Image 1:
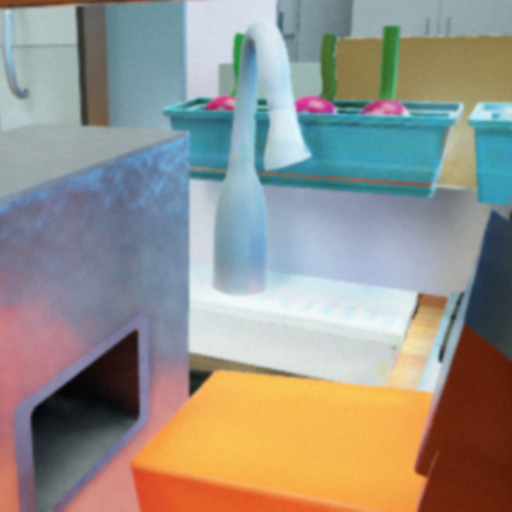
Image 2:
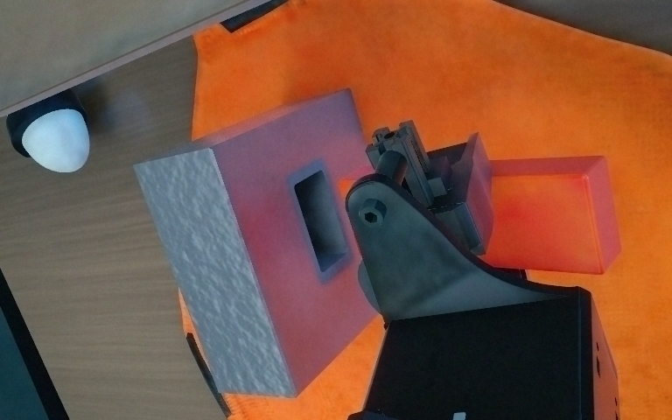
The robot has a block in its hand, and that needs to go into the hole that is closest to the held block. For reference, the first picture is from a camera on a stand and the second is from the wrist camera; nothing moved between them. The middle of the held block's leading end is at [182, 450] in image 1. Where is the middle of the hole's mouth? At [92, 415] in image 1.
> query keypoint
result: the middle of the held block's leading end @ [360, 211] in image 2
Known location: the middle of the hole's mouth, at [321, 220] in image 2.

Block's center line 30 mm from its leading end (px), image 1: [382, 487]
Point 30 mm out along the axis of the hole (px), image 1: [270, 466]
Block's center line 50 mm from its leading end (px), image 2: [485, 213]
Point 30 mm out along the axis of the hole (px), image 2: [392, 212]
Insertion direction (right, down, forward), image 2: [-0.81, 0.10, 0.58]
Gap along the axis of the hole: 15.7 mm
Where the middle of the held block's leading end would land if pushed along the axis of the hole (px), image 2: [324, 215]
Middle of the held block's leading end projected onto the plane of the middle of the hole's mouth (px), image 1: [95, 425]
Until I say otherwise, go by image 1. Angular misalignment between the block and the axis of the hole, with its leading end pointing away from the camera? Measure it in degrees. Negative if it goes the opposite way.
8
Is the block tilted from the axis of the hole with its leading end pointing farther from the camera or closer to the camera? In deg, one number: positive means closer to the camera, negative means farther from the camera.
-8
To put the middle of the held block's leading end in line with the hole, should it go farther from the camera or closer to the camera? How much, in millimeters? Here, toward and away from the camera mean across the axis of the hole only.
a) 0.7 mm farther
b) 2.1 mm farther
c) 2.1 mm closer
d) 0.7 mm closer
c
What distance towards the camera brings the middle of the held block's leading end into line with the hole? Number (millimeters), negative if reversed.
2.1
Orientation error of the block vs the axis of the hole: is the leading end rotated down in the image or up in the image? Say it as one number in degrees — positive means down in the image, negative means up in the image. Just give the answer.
5
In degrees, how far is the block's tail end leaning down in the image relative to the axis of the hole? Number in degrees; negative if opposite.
-5
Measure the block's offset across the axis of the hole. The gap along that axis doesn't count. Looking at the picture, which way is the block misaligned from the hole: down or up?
Down
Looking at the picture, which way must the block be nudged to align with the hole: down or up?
Up
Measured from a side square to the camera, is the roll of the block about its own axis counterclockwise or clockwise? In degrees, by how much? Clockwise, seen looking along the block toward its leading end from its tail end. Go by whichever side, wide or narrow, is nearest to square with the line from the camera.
Counterclockwise, 36 deg
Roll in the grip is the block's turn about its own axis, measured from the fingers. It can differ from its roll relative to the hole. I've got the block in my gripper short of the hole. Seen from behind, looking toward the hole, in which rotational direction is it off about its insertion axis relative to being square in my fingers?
Clockwise
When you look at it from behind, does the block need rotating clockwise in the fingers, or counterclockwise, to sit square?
counterclockwise
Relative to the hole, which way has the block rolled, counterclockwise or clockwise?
Counterclockwise
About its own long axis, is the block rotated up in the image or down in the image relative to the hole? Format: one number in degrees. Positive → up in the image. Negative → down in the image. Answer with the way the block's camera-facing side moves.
-3
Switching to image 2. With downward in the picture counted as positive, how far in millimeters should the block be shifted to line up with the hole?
+1.6 mm
